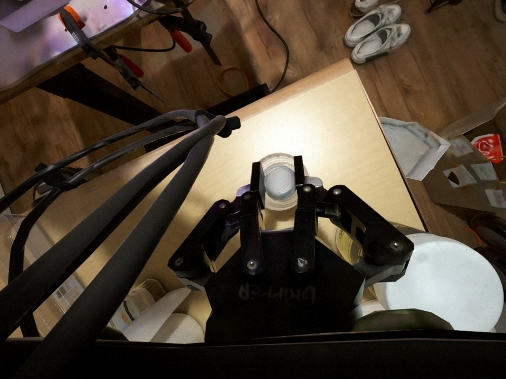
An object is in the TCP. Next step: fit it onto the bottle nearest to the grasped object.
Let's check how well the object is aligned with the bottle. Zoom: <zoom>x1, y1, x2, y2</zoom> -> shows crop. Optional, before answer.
<zoom>240, 130, 340, 230</zoom>
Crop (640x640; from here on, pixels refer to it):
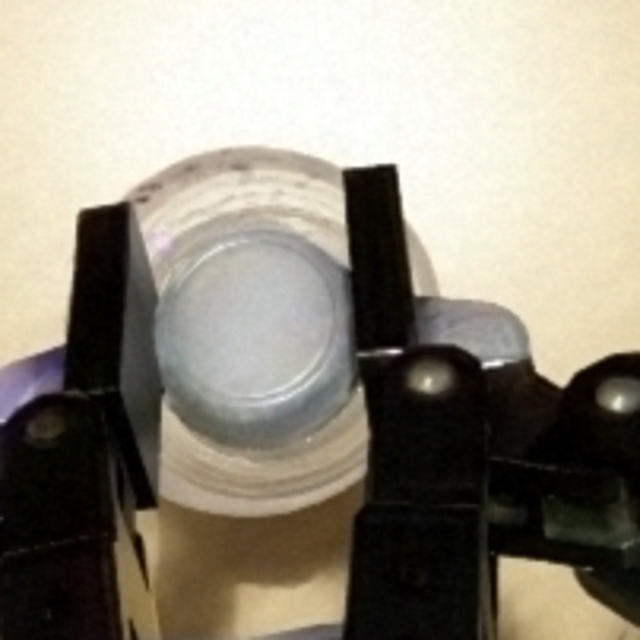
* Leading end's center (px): (261, 344)
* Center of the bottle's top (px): (232, 321)
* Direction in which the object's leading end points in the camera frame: [0.23, 0.25, 0.94]
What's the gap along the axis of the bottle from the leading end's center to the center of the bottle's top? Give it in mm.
Can't tell exactly when looking along the axis: about 0 to 23 mm. A look from the side would settle it.
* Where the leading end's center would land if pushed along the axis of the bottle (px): (263, 345)
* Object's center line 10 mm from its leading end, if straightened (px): (259, 343)
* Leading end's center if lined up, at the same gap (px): (229, 320)
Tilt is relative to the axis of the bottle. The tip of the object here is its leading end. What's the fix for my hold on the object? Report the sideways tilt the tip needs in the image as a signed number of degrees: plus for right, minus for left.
-5°
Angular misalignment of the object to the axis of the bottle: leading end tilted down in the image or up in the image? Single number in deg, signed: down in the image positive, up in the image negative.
15
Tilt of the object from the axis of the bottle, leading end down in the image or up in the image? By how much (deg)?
15° down
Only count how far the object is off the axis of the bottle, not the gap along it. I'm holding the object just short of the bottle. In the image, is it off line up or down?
down
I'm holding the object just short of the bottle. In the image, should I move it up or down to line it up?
up
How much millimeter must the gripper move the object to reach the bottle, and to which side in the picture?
4.3 mm to the left
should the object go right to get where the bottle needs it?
no
